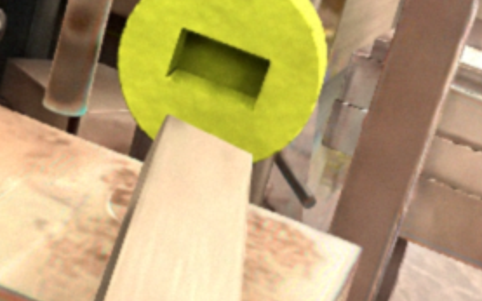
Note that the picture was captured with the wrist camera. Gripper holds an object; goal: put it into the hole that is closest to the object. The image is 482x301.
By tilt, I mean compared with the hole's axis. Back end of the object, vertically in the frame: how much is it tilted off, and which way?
4°, down

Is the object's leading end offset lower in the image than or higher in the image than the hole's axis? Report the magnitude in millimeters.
18 mm lower

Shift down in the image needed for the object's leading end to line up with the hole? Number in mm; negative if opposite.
-18

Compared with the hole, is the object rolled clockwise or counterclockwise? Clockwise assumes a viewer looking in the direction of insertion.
clockwise

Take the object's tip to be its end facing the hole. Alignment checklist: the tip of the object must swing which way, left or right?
right

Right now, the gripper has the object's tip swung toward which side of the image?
Left
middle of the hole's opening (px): [217, 69]
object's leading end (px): [199, 155]
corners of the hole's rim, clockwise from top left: [182, 27], [271, 60], [252, 111], [164, 78]
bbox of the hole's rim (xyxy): [164, 27, 271, 111]
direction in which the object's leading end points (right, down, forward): [0.05, -0.27, 0.96]
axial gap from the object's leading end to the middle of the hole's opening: 34 mm
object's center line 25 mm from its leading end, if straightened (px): [181, 182]
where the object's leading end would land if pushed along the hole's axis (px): [219, 124]
